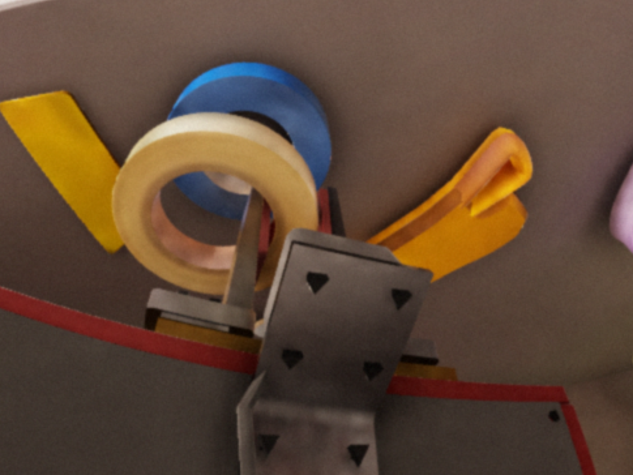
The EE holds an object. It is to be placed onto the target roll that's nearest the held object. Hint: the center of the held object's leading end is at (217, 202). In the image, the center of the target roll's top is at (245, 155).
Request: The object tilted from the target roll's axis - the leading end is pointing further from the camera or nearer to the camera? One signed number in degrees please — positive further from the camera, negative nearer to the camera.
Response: 1

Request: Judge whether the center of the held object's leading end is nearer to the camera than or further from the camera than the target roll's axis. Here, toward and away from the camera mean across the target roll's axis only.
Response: Further

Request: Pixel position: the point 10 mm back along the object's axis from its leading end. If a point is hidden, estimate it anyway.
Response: (213, 219)

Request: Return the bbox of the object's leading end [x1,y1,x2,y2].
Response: [122, 111, 317, 272]

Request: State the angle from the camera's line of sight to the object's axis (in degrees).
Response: 38°

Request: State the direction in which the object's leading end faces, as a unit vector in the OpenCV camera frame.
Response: [0.02, -0.57, 0.82]

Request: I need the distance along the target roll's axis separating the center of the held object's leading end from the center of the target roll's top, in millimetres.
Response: 30.3 mm

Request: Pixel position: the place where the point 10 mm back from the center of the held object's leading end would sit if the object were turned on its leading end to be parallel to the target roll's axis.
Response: (213, 219)

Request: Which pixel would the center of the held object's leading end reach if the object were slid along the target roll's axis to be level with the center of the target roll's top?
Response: (227, 158)
